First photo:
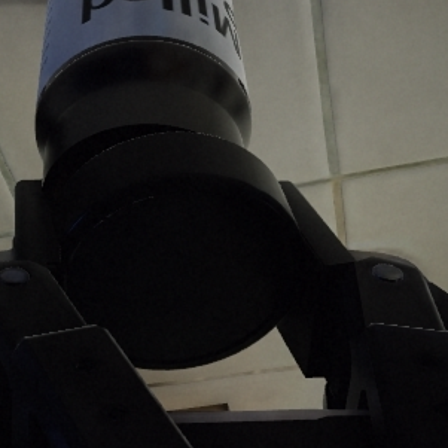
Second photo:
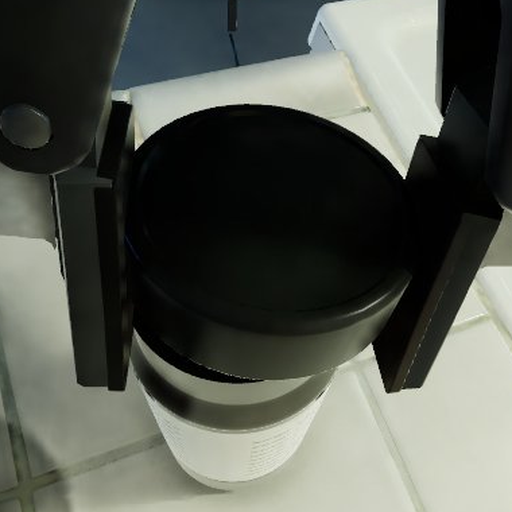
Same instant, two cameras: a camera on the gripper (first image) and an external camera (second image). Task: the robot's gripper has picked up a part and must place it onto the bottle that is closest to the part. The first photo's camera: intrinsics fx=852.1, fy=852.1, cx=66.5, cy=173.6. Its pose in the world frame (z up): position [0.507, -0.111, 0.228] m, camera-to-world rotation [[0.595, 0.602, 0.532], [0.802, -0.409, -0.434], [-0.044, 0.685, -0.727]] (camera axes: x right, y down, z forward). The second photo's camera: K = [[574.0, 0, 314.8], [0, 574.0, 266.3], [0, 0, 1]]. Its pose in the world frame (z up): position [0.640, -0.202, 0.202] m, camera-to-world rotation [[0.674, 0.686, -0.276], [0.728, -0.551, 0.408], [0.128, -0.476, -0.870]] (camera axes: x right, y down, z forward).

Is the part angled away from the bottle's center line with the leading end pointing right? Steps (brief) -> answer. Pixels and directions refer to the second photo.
Leading end at [265, 257]
10 mm back along its center line: [274, 215]
If it were straight, that would be at [268, 223]
The difference has a component of 4.9 px right
At about 6.75 px/mm, that's 4.9 / 6.75 = 0.7 mm
Its rear end leans asin(0.7 / 10) = 4° that way, so its leading end points left
So: No
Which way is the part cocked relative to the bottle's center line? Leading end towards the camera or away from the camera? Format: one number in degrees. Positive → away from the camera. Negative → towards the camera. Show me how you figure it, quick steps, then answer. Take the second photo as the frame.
If it were straight, the part would be seen about 30° from end-on
It's seen about 39° from end-on
Its rear end leans 39 - 30 = 9° away from the camera, so its leading end points towards the camera
So: -9
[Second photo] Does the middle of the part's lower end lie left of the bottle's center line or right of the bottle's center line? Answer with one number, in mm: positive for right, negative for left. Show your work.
Leading end at [265, 257], bottle at [240, 272]
Gap along the axis ≈ 6.5 mm
Pushed straight on, it lands at [263, 275]
Its miss has a component of 23.0 px right
Scale that way ≈ 5.83 px/mm
Offset = 23.0 / 5.83 = 3.9 mm
So: 3.9
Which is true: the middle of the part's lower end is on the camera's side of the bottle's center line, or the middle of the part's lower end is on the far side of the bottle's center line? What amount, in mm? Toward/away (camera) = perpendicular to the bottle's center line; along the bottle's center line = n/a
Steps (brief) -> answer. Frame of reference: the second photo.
The second photo: leading end at [265, 257], bottle at [240, 272]
The first photo: leading end at [166, 233], bottle at [144, 203]
Let g be the gap along the axis, d the offset away from the second photo's camera, and s the offset to the right in the second photo
s ≈ 3.9 mm
In the second photo it looks 2.6 mm out along the axis: 0.47 g + 0.88 d - 0.04 s = 2.6
In the first photo it looks 5.5 mm out along the axis: 0.71 g - 0.69 d + 0.14 s = 5.5
Solving: g = 6.6 mm, d = -0.4 mm
So: 0.4 mm to the camera's side
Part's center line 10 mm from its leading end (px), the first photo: [174, 268]
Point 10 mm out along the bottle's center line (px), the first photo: [145, 243]
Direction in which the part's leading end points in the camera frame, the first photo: [-0.05, -0.57, 0.82]
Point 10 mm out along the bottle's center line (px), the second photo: [241, 242]
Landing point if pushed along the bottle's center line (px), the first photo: [164, 207]
